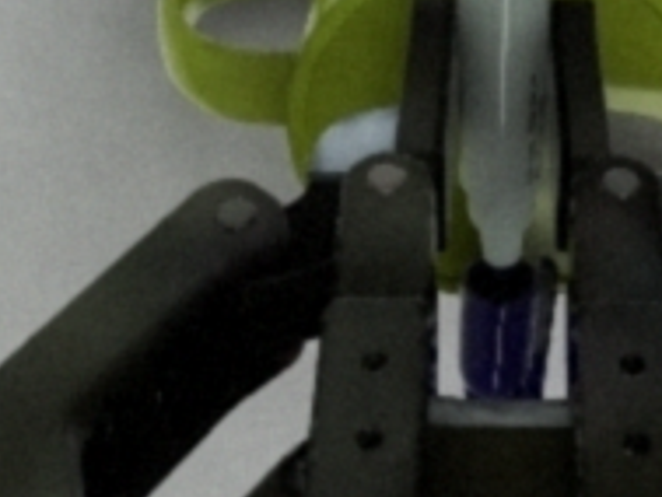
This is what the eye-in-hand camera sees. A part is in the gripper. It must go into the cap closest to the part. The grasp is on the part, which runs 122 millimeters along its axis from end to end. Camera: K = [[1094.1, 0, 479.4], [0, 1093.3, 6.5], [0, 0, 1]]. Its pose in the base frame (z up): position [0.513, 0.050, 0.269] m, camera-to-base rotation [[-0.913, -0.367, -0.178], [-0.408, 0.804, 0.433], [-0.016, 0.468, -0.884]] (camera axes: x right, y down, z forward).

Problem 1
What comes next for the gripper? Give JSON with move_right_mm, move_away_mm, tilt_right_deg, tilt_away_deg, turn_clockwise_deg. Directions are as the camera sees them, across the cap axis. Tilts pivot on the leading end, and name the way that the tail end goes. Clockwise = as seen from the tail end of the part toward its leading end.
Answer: {"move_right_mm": -0.3, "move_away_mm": 1.5, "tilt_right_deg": 3, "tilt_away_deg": 10, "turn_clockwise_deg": 0}
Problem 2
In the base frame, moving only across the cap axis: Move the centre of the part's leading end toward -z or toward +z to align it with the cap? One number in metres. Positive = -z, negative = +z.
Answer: 0.0015
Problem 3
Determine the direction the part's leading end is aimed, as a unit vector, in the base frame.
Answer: [-0.41, 0.90, -0.17]
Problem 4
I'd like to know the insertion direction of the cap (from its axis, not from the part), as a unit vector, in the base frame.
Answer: [-0.36, 0.93, 0.01]
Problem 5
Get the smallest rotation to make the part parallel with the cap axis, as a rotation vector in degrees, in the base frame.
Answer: [9, 4, -3]
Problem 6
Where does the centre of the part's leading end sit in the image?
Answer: [501, 277]
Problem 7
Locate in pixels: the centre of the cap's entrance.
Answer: [500, 278]
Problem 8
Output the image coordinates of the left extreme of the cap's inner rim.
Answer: [466, 275]
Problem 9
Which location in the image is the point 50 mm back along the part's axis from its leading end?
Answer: [502, 85]
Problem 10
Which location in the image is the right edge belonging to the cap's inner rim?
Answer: [533, 281]
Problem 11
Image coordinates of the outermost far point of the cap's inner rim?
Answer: [501, 256]
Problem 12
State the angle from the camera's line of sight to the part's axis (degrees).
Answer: 38°
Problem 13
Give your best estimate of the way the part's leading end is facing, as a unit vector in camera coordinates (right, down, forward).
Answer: [0.01, 0.79, 0.61]
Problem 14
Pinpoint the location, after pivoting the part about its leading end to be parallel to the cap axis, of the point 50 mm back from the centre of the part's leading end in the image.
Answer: [517, 55]
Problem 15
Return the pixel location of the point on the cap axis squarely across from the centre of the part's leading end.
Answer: [500, 272]
